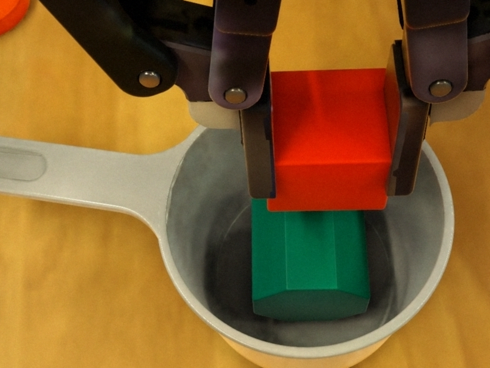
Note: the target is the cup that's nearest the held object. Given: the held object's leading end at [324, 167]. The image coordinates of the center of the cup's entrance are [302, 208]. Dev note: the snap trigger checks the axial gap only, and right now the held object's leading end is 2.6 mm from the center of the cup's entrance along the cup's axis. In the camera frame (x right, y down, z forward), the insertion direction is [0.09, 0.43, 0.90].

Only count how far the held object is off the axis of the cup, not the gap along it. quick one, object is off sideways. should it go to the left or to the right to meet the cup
to the left
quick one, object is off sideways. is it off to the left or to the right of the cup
to the right
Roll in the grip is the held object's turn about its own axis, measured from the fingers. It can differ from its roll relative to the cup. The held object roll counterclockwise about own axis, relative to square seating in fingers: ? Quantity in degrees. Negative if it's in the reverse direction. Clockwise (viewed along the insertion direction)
0
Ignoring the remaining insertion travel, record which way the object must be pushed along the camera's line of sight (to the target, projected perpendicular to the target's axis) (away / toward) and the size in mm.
Toward, 12.3 mm
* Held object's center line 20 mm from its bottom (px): [326, 136]
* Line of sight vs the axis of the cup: 23°
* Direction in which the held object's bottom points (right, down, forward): [0.07, 0.43, 0.90]
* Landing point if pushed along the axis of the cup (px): [324, 171]
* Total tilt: 1°
